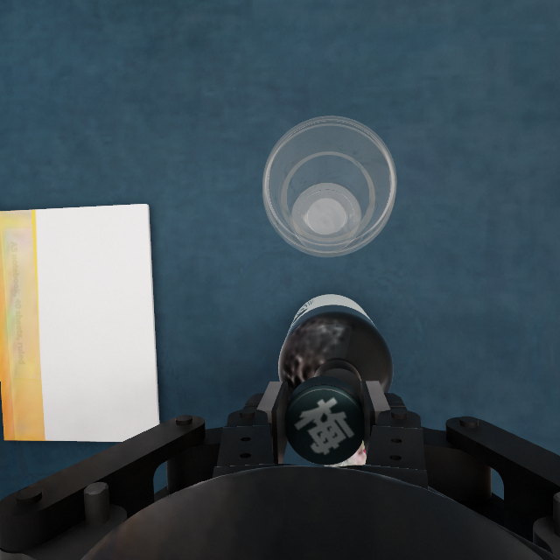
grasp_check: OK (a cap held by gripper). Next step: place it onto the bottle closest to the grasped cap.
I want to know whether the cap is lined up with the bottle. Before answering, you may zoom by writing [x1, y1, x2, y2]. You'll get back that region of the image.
[260, 340, 410, 490]
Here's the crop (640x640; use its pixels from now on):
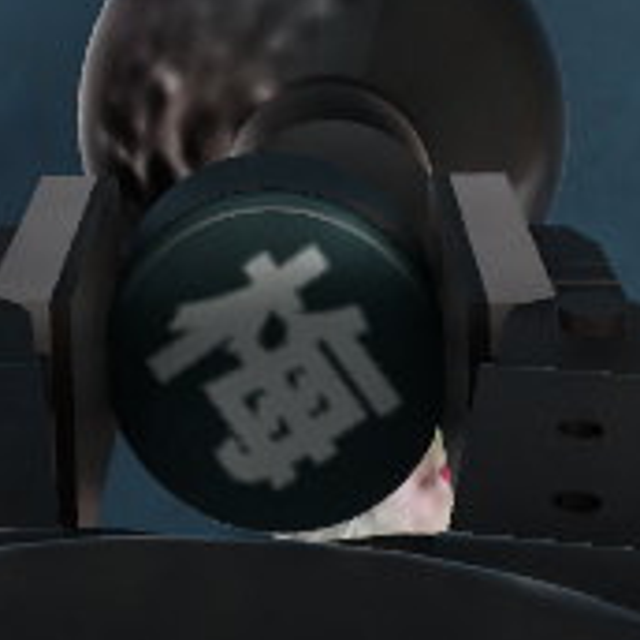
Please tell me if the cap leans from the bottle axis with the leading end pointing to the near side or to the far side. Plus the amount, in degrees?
Far side, 1 degree
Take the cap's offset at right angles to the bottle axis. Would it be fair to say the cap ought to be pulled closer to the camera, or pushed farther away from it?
pushed
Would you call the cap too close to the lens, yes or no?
Yes
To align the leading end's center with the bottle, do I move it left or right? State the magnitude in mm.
Right, 6.2 mm
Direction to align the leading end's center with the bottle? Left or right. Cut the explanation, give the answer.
Right
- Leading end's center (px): x=276, y=310
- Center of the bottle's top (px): x=333, y=229
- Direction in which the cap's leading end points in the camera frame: [0.10, -0.03, 0.99]
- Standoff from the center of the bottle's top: 32.6 mm
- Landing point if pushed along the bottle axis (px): x=274, y=211
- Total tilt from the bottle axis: 1 degree
